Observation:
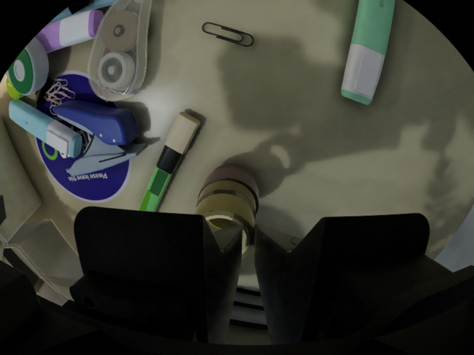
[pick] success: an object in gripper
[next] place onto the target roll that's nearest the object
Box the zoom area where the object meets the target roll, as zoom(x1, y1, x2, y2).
zoom(170, 160, 290, 280)
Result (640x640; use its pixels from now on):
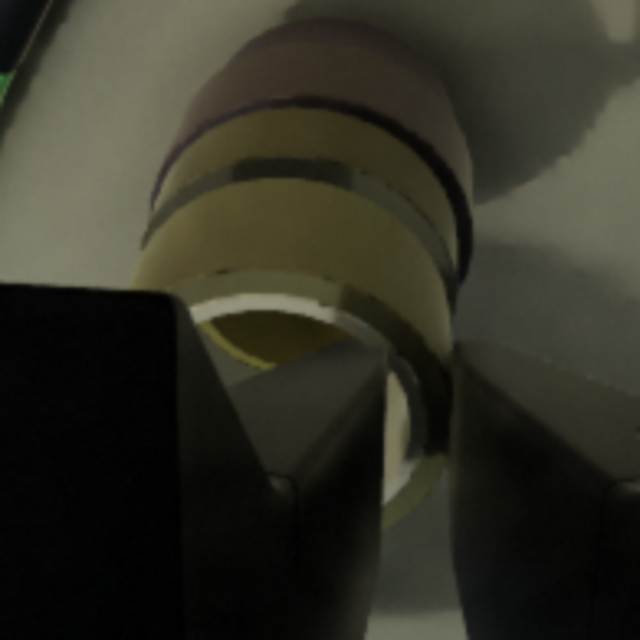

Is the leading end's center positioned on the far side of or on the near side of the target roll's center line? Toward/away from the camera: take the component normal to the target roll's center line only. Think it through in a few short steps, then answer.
Leading end at (287, 320), target roll at (294, 294)
Gap along the axis ≈ 14.5 mm
Pushed straight on, it lands at (302, 239)
Its miss has a component of 55.5 px to the near side
Scale that way ≈ 6.9 px/mm
Offset = 55.5 / 6.9 = 8.0 mm
Final answer: Near side

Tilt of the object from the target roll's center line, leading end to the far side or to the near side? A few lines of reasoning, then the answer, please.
Leading end at (287, 320)
10 mm back along its center line: (279, 377)
If it were straight, that would be at (276, 386)
The difference has a component of 9.0 px to the near side
At about 7.55 px/mm, that's 9.0 / 7.55 = 1.2 mm
Its back end leans asin(1.2 / 10) = 7° that way, so its leading end points to the far side
Final answer: Far side

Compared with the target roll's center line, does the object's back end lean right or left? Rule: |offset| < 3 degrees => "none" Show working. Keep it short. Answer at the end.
Leading end at (287, 320)
10 mm back along its center line: (279, 377)
If it were straight, that would be at (276, 386)
The difference has a component of 1.7 px right
At about 10.41 px/mm, that's 1.7 / 10.41 = 0.2 mm
Its back end leans asin(0.2 / 10) = 1° that way, so its leading end points left
Final answer: none

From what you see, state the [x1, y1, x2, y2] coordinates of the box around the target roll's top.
[139, 156, 456, 411]

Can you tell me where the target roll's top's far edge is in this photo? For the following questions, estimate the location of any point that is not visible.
(274, 409)

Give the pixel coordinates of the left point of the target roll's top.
(135, 264)

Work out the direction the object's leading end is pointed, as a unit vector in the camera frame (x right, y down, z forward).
[0.03, -0.37, 0.93]

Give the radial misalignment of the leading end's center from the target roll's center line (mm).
8.0 mm
